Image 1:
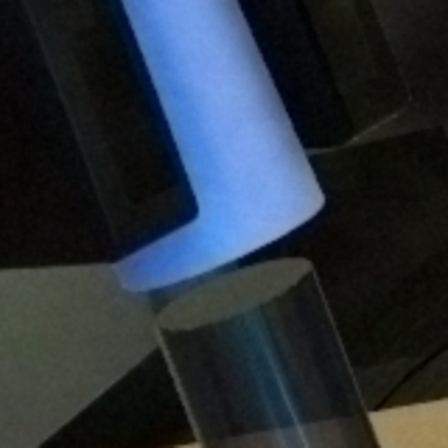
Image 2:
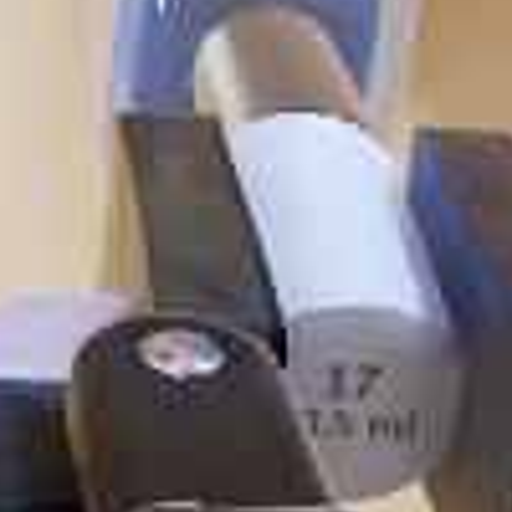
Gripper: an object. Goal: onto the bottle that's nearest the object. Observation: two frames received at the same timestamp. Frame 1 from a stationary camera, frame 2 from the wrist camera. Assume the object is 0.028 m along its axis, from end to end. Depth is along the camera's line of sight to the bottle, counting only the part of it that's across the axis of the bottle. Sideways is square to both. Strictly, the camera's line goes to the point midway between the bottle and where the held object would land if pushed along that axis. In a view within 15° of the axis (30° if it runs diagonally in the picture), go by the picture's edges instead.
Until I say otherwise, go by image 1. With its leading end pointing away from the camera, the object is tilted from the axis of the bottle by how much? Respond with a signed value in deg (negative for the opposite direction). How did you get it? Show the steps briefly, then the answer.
If it were straight, the object would be seen about 76° from end-on
It's seen about 81° from end-on
Its tail end leans 81 - 76 = 5° away from the camera, so its leading end points towards the camera
Final answer: -5

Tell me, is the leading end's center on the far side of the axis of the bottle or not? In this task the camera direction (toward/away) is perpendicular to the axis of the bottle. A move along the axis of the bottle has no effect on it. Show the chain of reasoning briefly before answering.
Image 1: leading end at x=225, y=244, bottle at x=231, y=292
Image 2: leading end at x=292, y=211, bottle at x=308, y=183
Let g be the gap along the axis, d the offset away from image 1's camera, and s the offset to the right in image 1
s ≈ 0.9 mm
In image 1 it looks 3.8 mm out along the axis: 0.97 g + 0.25 d = 3.8
In image 2 it looks -1.9 mm across the axis (right is positive): -0.84 d - 0.54 s = -1.9
Solving: g = 3.5 mm, d = 1.7 mm
Final answer: Yes

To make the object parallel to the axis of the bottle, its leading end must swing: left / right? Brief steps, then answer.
Leading end at x=225, y=244
10 mm back along its center line: x=175, y=130
If it were straight, that would be at x=181, y=130
The difference has a component of 5.5 px left
At about 12.93 px/mm, that's 5.5 / 12.93 = 0.4 mm
Its tail end leans asin(0.4 / 10) = 2° that way, so its leading end points right
Final answer: Left

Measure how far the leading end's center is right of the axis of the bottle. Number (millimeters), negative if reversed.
0.9

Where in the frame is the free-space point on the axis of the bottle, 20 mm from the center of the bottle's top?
x=142, y=61

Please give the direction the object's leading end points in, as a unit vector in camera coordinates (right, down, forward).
[0.37, 0.92, 0.14]

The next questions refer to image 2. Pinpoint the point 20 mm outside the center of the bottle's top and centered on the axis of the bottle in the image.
x=351, y=292

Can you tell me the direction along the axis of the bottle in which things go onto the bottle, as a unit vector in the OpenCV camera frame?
[0.03, -0.34, 0.94]

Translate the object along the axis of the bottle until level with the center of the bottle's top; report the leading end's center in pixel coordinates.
x=286, y=194

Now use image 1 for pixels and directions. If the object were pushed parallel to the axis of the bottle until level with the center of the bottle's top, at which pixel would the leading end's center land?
x=240, y=283
